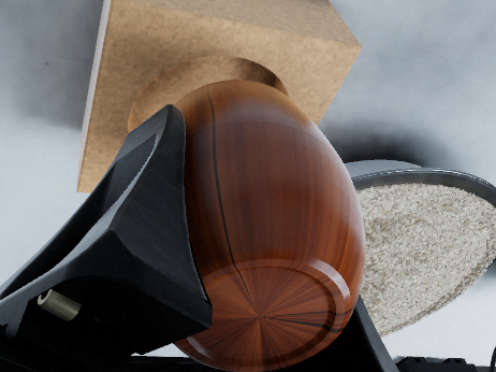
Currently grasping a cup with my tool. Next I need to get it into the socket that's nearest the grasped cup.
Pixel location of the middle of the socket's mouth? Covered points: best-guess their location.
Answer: (211, 124)

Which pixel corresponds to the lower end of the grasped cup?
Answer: (232, 147)

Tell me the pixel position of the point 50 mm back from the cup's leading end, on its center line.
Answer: (246, 233)

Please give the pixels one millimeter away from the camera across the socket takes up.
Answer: 1.6

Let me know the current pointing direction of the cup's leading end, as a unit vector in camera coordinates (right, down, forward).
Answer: [-0.06, -0.50, 0.87]

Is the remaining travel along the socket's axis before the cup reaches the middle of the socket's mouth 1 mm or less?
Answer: no

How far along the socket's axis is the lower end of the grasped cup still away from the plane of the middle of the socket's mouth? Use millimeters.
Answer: 20.9 mm

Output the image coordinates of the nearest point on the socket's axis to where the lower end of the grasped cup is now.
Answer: (218, 157)

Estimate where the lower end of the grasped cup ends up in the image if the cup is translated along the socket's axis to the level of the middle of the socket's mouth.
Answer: (224, 114)

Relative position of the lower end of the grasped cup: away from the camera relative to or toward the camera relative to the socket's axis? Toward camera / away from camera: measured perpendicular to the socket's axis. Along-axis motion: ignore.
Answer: toward

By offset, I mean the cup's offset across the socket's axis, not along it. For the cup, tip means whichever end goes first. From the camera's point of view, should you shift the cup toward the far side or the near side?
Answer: The far side

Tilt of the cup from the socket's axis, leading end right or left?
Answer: right

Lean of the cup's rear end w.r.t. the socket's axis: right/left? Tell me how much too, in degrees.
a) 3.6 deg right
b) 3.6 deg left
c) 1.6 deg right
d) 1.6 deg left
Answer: b

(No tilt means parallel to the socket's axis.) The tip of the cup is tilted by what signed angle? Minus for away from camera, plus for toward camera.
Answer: -11.8°

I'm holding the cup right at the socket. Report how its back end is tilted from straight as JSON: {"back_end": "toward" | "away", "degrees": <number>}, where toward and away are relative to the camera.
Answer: {"back_end": "toward", "degrees": 11.8}
